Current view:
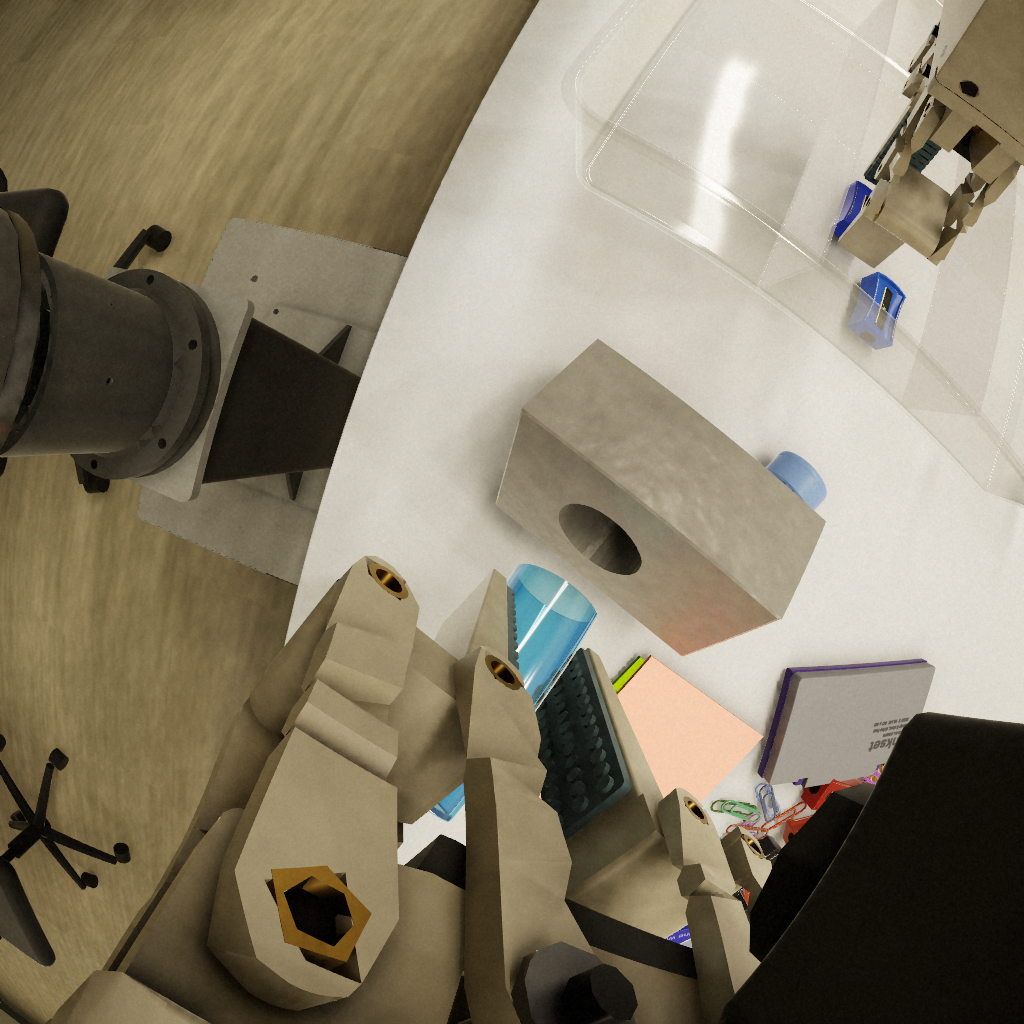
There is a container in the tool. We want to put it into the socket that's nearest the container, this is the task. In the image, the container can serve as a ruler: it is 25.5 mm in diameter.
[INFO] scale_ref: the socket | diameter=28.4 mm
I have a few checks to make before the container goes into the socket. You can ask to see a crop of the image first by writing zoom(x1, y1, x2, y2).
zoom(440, 410, 720, 690)
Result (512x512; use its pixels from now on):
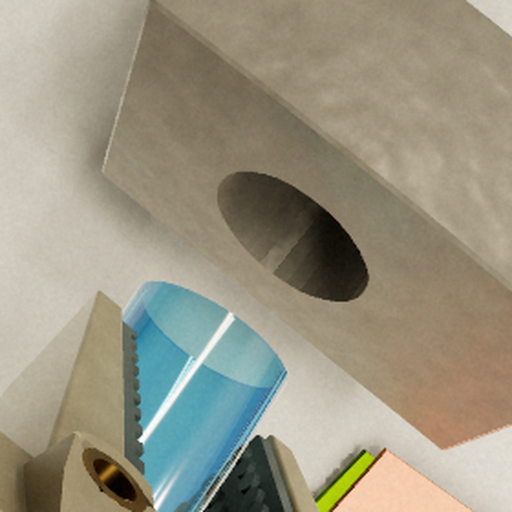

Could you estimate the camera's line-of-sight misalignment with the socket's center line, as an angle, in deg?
63

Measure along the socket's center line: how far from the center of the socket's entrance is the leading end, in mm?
22.6 mm

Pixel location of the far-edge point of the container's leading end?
(192,360)

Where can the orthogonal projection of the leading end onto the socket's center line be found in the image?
(204,345)

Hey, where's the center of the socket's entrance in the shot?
(290,239)

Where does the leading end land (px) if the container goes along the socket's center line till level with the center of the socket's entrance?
(298,230)

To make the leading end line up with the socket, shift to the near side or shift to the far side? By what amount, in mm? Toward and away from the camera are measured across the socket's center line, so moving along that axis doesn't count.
4.0 mm to the far side

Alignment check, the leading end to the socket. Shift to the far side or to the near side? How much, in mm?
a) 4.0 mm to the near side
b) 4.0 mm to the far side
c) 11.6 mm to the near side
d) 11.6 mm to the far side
b

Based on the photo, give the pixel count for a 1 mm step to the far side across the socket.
2.9

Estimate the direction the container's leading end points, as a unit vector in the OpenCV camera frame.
[0.56, -0.72, 0.41]

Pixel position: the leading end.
(210,338)
